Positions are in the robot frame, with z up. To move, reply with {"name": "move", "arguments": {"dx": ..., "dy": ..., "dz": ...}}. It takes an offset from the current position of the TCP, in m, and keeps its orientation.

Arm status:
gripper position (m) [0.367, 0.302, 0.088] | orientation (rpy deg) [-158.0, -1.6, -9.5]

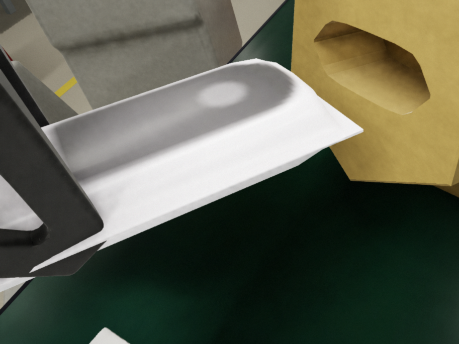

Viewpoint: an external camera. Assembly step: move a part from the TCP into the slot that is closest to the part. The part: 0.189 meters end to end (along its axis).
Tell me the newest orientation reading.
[-158.0, -1.6, -9.5]
